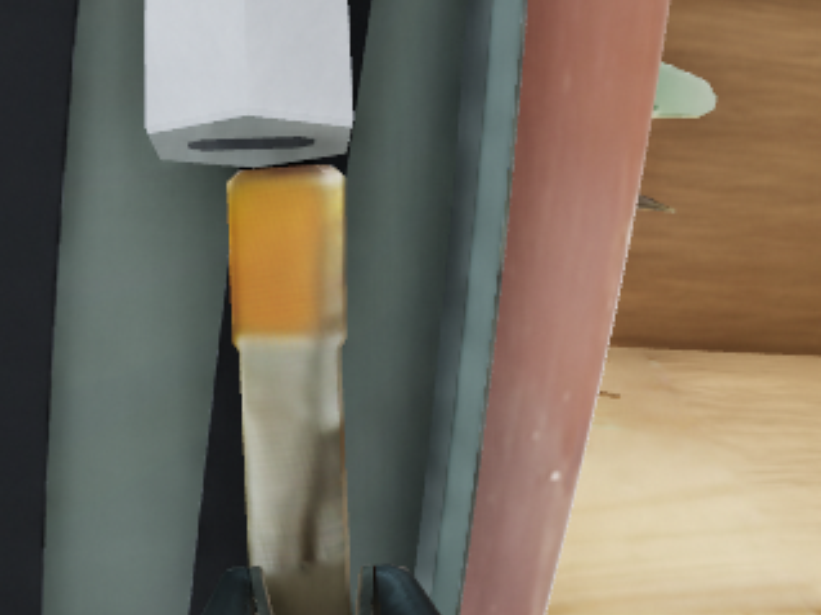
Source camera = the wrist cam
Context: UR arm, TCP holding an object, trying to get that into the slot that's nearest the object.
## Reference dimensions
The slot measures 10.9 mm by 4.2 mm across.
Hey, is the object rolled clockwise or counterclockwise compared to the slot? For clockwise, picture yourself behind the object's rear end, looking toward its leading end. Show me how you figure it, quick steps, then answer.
Across its leading end, its midline runs from (229, 173) to (343, 165)
Matched to the slot, that would run from (227, 171) to (344, 167)
So it's rolled about 16° counterclockwise
Answer: Counterclockwise

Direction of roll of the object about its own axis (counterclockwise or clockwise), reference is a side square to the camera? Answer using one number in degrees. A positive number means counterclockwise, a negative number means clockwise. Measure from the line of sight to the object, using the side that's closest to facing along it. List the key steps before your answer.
Across its leading end, its midline runs from (229, 173) to (343, 165)
Square to the camera, that would run from (227, 171) to (344, 167)
So it's rolled about 15° counterclockwise
Answer: +15
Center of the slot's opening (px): (251, 143)
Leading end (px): (285, 169)
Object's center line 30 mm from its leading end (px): (299, 518)
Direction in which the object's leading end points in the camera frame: [-0.04, -1.00, 0.05]
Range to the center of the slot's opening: 10.0 cm
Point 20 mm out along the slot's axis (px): (257, 379)
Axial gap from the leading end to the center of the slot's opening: 2.2 mm
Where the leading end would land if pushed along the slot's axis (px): (284, 144)
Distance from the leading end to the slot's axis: 2.9 mm
